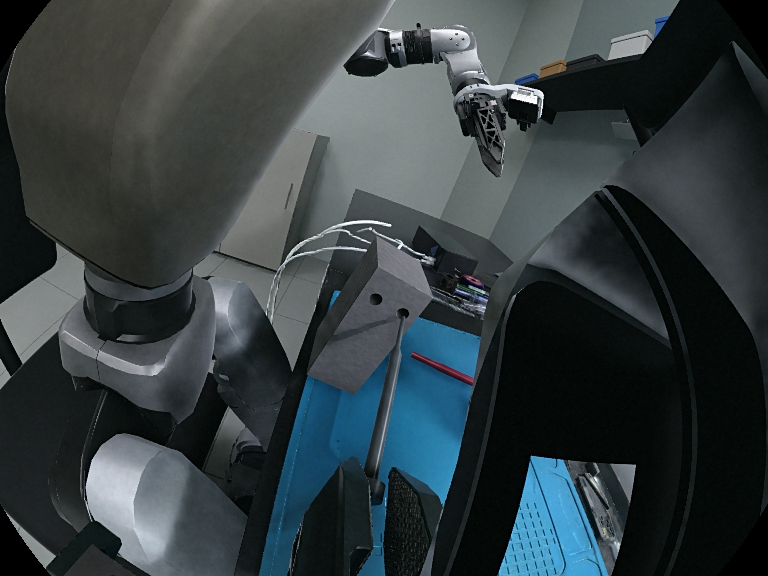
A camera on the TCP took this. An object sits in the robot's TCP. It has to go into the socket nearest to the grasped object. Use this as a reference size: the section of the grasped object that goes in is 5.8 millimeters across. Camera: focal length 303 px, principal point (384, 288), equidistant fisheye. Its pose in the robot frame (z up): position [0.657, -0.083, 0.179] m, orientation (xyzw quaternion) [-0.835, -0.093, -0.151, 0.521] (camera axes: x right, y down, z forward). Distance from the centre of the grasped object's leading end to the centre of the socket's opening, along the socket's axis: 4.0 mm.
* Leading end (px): (403, 317)
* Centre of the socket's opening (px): (402, 313)
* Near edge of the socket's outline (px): (401, 308)
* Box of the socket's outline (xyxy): [396, 308, 409, 319]
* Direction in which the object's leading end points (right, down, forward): [0.16, -0.50, 0.85]
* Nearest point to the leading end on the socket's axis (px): (403, 317)
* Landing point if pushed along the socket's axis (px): (402, 313)
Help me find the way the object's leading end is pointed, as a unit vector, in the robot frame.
[0.13, 0.98, 0.13]
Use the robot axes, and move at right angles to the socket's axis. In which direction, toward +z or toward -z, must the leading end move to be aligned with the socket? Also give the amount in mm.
+z, 0.1 mm
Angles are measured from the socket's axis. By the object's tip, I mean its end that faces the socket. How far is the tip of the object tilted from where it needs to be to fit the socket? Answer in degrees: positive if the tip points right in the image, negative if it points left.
+12°
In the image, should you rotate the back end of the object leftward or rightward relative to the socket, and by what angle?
Rightward, 12°
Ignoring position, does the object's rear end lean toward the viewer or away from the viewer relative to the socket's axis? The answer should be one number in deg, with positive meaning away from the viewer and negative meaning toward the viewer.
1
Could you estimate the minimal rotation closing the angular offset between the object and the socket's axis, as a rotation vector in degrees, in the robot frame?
[-7, 0, 10]
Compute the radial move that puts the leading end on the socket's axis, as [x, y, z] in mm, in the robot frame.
[0.0, 0.0, 0.1]
